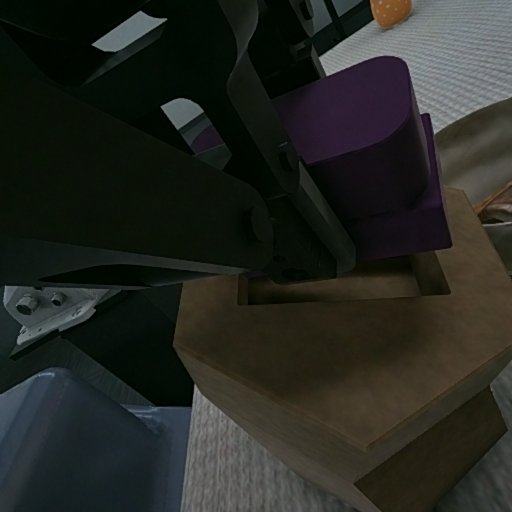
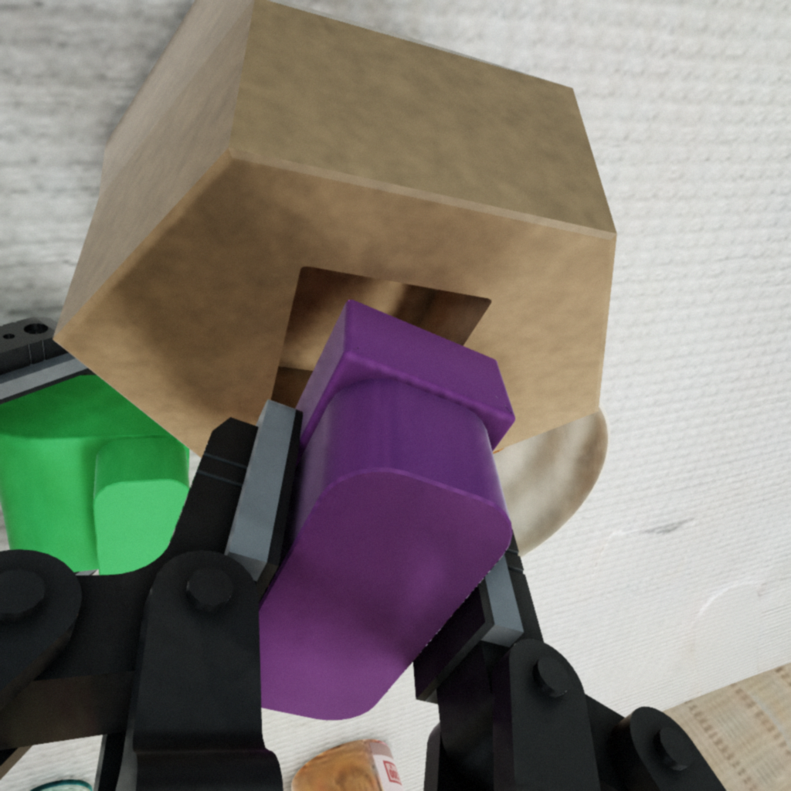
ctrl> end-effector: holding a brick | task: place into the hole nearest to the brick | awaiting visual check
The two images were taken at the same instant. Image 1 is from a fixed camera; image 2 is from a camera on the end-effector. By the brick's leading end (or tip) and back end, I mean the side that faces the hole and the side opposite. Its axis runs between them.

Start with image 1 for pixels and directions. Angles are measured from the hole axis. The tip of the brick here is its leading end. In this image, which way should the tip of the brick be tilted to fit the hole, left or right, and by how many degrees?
Left, 22 degrees

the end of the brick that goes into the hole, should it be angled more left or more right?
left

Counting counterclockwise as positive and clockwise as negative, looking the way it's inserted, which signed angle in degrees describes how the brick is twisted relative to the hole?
-10°

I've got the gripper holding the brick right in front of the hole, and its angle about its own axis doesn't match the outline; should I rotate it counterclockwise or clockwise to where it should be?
Rotate it 10° counterclockwise.

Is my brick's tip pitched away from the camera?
Yes.
